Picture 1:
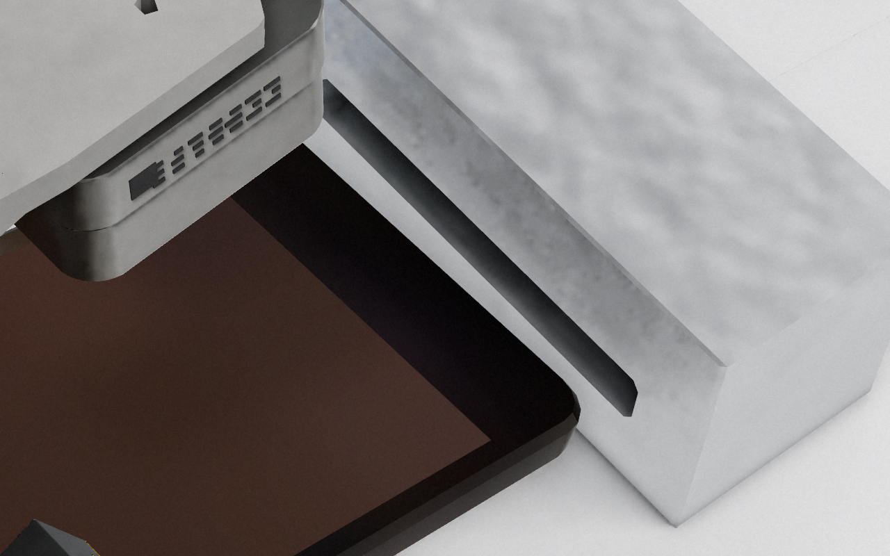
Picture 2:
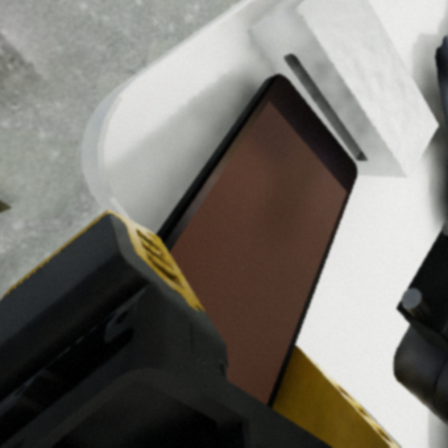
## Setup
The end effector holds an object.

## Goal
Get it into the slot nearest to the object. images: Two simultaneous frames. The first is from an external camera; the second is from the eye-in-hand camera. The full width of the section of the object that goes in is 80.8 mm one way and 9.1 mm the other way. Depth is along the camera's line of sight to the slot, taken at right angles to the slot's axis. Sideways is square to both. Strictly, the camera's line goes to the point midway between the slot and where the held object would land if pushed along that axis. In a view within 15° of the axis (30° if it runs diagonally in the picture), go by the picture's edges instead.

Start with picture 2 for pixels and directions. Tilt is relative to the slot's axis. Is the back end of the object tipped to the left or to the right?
right
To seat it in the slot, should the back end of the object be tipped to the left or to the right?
left
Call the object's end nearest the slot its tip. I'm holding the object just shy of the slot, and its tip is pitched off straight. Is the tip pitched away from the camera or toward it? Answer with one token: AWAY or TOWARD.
AWAY
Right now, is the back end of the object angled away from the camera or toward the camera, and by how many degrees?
Toward the camera, 10 degrees
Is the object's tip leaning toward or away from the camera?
It's leaning away from the camera.
